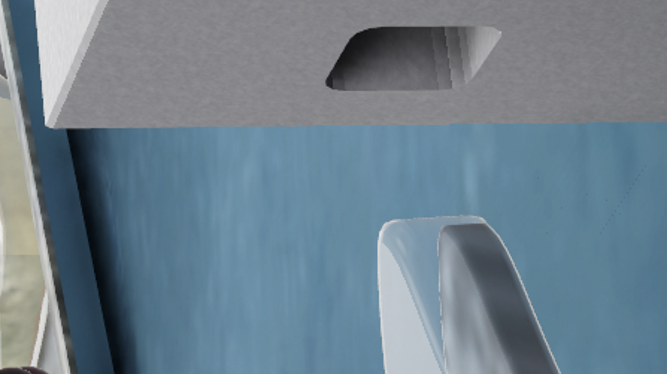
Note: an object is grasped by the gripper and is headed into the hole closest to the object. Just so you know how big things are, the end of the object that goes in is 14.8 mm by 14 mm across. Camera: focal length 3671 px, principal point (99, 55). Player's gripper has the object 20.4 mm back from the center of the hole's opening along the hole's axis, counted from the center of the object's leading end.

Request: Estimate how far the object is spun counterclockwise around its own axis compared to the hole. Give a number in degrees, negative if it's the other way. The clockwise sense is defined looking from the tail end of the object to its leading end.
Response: -6
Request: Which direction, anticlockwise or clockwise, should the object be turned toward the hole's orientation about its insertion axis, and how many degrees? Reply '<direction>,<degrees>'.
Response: anticlockwise,6
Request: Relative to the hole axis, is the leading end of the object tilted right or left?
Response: left
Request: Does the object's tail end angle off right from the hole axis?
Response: yes
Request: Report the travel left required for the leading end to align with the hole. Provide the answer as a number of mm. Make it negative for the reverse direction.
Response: 0
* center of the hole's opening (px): (412, 59)
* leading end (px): (429, 215)
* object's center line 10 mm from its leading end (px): (447, 294)
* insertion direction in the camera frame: [-0.08, -0.92, 0.39]
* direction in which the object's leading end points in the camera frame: [-0.17, -0.91, 0.38]
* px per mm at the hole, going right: 8.3
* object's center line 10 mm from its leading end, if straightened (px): (440, 294)
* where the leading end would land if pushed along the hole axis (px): (409, 59)
